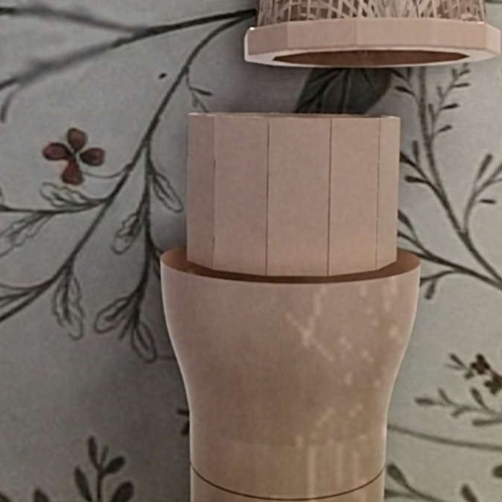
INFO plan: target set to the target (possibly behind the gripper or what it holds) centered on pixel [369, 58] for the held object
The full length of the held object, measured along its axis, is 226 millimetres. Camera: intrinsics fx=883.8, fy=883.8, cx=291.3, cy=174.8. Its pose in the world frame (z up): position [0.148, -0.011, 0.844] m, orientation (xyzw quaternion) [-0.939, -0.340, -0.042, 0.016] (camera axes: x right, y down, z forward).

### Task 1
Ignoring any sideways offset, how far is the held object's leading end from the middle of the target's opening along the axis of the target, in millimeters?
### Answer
11.7 mm
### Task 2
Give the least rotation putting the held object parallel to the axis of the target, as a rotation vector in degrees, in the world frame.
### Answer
[-2, -1, 1]
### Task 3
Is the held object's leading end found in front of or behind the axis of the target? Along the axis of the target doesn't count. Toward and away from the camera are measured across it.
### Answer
In front
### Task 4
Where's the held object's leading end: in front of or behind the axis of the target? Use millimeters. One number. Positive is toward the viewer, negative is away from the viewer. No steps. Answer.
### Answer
25.4
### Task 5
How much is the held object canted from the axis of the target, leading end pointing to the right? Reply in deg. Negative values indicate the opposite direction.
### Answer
1
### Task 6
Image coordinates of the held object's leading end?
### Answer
x=293, y=115
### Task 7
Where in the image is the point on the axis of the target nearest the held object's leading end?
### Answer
x=369, y=116
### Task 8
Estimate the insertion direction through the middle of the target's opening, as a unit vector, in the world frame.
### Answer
[-0.65, 0.76, 0.05]
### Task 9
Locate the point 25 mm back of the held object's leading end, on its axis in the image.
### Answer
x=290, y=257
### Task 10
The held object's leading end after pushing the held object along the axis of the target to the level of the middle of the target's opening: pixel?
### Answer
x=292, y=47
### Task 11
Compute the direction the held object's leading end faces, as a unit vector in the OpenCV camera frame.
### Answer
[0.02, -1.00, -0.09]
